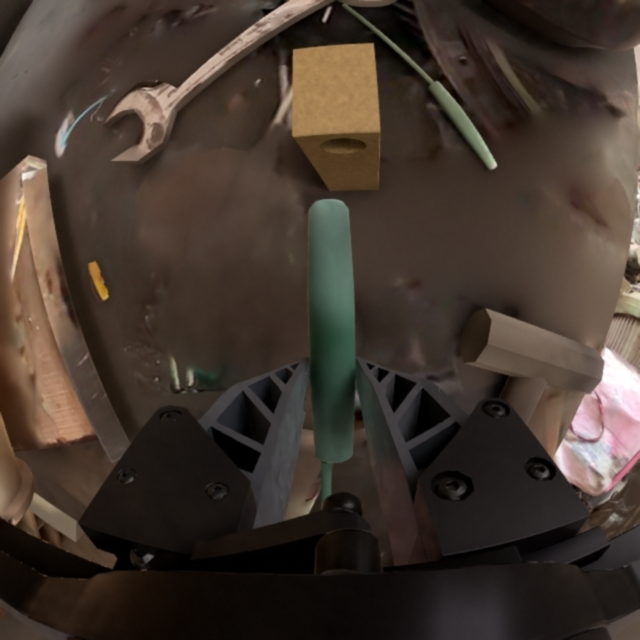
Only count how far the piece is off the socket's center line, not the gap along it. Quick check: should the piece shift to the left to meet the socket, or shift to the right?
It should shift to the right.
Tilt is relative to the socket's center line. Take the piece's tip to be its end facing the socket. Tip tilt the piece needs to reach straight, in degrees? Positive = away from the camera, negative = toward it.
-7°
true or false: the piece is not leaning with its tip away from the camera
false
